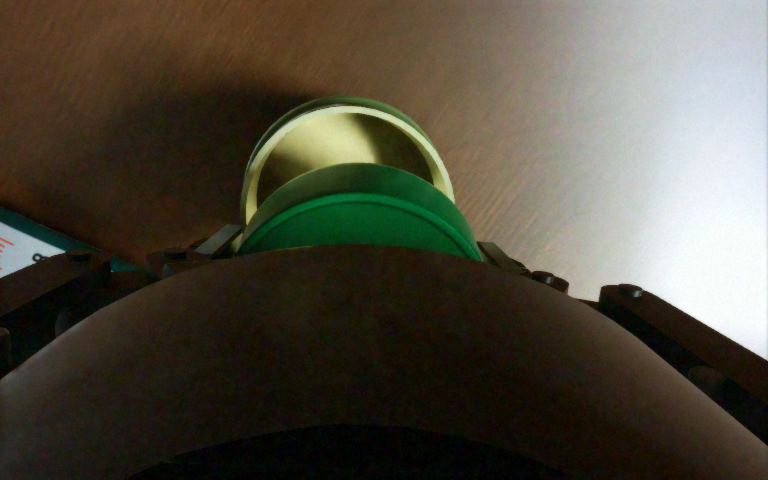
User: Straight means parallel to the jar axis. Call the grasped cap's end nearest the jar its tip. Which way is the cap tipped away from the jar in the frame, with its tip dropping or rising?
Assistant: rising
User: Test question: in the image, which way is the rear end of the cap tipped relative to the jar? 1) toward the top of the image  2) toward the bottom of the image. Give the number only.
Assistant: 2
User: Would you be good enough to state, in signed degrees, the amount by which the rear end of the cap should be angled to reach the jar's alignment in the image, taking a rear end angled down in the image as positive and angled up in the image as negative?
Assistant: -9°
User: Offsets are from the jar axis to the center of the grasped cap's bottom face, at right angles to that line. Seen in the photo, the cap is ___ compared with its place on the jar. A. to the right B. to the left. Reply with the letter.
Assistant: A
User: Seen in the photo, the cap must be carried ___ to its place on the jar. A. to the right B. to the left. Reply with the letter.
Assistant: B
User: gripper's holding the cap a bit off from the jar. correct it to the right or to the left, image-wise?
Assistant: to the left
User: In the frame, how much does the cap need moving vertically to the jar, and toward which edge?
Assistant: 17 mm, toward the top edge
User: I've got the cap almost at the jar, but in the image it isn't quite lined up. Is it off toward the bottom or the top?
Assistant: bottom
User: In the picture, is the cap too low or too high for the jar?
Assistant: It's too low in the picture.
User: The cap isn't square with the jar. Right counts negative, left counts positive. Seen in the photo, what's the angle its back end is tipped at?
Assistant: 4°
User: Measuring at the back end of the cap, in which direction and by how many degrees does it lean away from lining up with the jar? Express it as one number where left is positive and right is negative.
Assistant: +4°
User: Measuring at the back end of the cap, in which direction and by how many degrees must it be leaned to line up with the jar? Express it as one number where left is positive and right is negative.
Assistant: -4°
